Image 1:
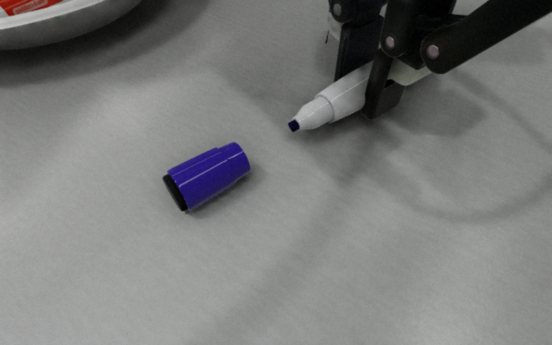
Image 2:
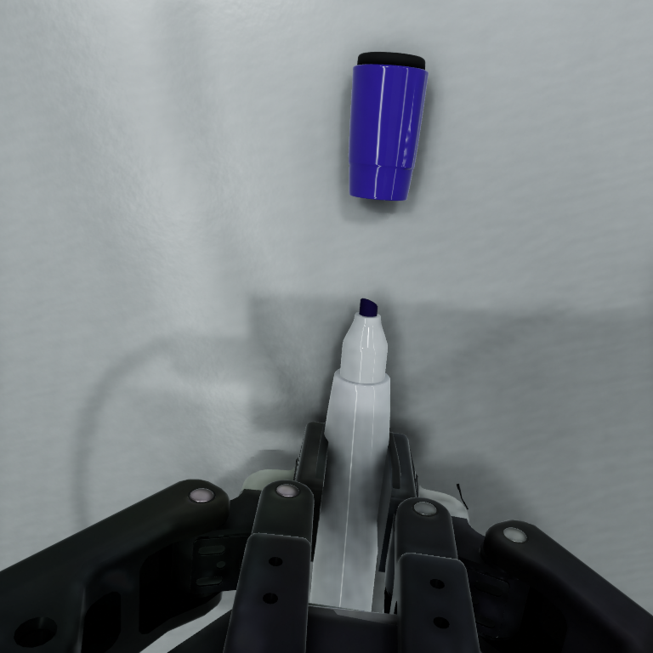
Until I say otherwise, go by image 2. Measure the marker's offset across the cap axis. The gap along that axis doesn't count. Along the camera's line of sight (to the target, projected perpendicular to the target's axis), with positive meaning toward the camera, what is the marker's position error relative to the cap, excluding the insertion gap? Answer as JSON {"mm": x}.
{"mm": 2}

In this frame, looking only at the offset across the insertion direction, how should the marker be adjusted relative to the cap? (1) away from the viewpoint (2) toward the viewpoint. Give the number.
1
